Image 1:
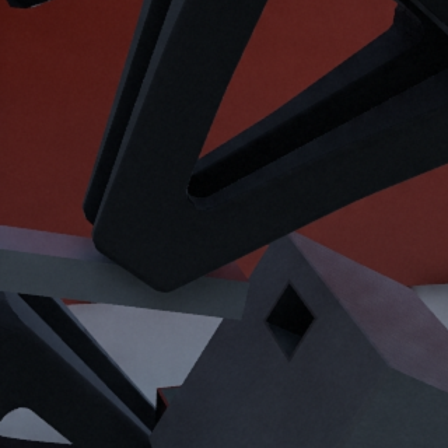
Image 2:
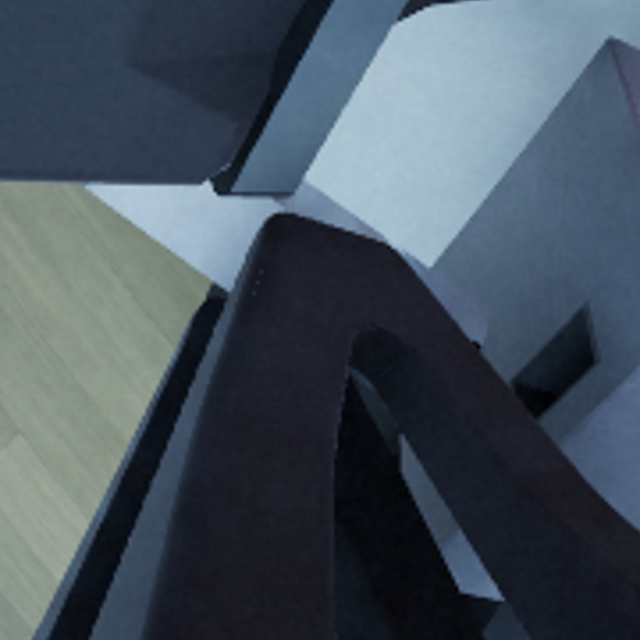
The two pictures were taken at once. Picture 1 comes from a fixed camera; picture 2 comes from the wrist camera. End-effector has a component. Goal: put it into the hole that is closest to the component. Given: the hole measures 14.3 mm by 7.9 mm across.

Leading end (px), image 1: (237, 288)
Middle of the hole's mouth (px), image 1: (289, 319)
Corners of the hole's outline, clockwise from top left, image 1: (289, 283), (314, 318), (289, 357), (265, 321)
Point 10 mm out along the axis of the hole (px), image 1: (239, 297)
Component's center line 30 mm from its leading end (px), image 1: (45, 263)
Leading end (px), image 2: (451, 364)
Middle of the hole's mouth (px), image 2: (551, 372)
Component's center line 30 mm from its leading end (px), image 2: (218, 201)
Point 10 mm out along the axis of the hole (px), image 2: (475, 348)
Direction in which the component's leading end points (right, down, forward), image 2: [0.81, 0.58, 0.02]
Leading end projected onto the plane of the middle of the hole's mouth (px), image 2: (544, 393)
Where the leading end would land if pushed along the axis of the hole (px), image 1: (297, 315)
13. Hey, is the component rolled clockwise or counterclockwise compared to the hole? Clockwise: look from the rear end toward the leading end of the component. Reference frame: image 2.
Counterclockwise
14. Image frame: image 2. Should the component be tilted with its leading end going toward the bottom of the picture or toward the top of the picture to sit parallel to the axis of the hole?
Up
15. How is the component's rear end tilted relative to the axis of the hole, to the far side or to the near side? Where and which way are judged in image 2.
Far side
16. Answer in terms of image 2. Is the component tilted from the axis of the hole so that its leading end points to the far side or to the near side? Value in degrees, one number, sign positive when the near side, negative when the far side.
10
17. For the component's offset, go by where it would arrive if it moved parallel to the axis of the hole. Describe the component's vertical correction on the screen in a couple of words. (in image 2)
Move it up
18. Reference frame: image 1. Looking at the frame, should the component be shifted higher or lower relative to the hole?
Lower
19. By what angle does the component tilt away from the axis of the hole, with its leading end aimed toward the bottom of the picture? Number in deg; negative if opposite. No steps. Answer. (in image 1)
-16
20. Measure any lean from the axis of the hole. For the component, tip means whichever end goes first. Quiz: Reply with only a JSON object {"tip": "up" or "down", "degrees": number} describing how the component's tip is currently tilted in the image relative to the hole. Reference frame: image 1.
{"tip": "up", "degrees": 16}
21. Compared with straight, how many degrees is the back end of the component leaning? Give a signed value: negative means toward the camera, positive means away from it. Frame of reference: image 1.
+9°
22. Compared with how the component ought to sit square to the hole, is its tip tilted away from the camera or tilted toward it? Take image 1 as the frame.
Toward it
